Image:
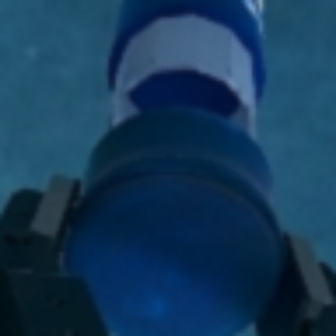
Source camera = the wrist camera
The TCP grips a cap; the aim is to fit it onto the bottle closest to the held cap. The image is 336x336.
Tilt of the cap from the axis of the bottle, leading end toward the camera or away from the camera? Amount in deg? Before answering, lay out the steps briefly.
Leading end at [177, 192]
30 mm back along its center line: [173, 261]
If it were straight, that would be at [172, 273]
The difference has a component of 11.7 px toward the camera
At about 3.45 px/mm, that's 11.7 / 3.45 = 3.4 mm
Its back end leans asin(3.4 / 30) = 7° that way, so its leading end points away from the camera
=> 7 deg away
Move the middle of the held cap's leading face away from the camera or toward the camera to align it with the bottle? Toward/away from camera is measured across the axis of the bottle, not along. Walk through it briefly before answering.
Leading end at [177, 192], bottle at [182, 130]
Gap along the axis ≈ 23.7 mm
Pushed straight on, it lands at [181, 140]
Its miss has a component of 9.9 px away from the camera
Scale that way ≈ 3.19 px/mm
Offset = 9.9 / 3.19 = 3.1 mm
=> toward
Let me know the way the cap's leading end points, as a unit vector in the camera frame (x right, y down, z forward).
[0.03, -0.54, 0.84]
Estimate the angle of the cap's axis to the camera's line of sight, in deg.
30
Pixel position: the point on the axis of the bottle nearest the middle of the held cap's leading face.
[179, 182]
